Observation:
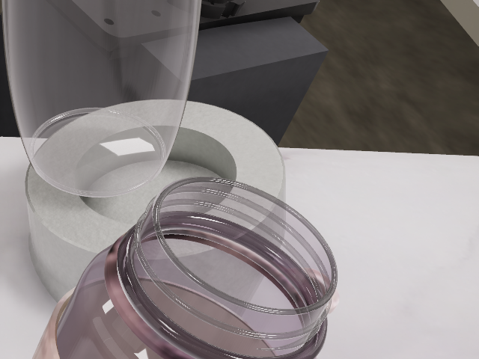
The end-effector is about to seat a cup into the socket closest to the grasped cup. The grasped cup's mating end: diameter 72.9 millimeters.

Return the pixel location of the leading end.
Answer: (97,153)
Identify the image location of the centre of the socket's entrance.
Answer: (155,173)
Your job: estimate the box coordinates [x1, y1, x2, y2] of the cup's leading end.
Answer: [28, 111, 165, 199]
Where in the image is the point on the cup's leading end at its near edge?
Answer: (99,199)
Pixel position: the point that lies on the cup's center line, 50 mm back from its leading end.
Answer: (99,65)
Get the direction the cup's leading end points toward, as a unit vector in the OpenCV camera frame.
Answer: [-0.07, 0.76, 0.64]
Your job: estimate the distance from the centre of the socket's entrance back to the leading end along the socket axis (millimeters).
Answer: 7.9 mm
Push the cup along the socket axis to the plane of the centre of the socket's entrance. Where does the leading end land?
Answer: (98,167)
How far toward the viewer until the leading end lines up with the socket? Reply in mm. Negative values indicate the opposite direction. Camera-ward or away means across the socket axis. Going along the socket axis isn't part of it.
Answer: 7.6
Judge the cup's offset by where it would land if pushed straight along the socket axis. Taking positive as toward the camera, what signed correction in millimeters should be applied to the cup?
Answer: +7.6 mm
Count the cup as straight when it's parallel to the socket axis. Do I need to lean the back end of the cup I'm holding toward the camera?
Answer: No.
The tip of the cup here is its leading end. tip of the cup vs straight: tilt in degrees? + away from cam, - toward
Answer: +3°
